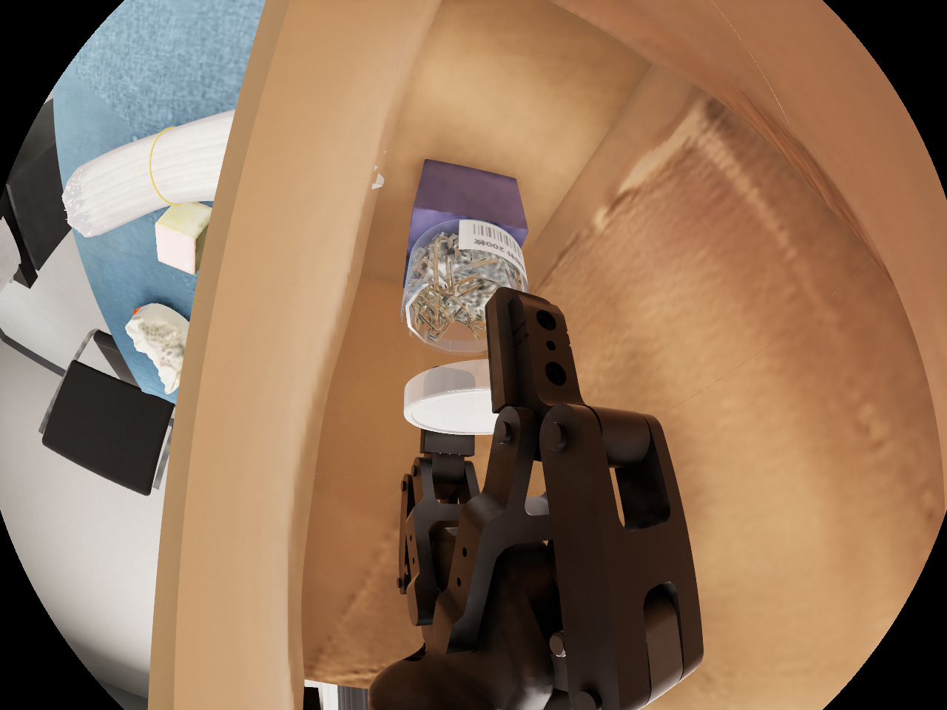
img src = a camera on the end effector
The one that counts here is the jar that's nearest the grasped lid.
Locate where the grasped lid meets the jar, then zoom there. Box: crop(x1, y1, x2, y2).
crop(350, 200, 610, 460)
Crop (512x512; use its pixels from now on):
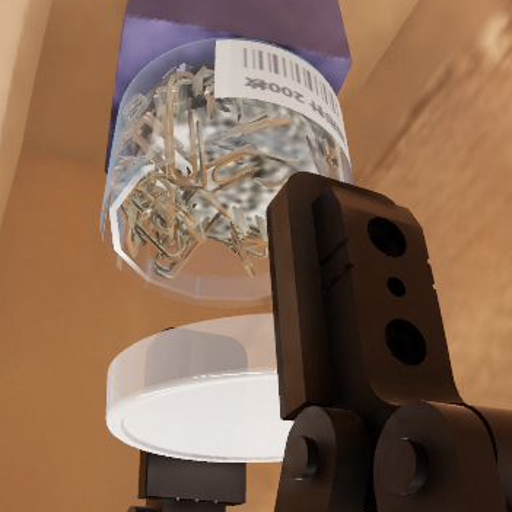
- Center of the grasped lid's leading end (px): (267, 380)
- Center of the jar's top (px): (229, 233)
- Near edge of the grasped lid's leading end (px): (272, 313)
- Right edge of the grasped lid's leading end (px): (422, 372)
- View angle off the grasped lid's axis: 70.8°
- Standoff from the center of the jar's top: 35 mm
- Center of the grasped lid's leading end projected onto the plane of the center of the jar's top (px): (262, 231)
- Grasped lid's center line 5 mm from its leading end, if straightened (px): (268, 405)

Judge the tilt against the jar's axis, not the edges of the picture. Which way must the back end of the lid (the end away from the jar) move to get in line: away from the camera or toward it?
Toward it

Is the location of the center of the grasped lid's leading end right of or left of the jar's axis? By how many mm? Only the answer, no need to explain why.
Right, 7 mm

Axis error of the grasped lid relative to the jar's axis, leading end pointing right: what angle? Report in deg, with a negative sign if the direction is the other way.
-1.4
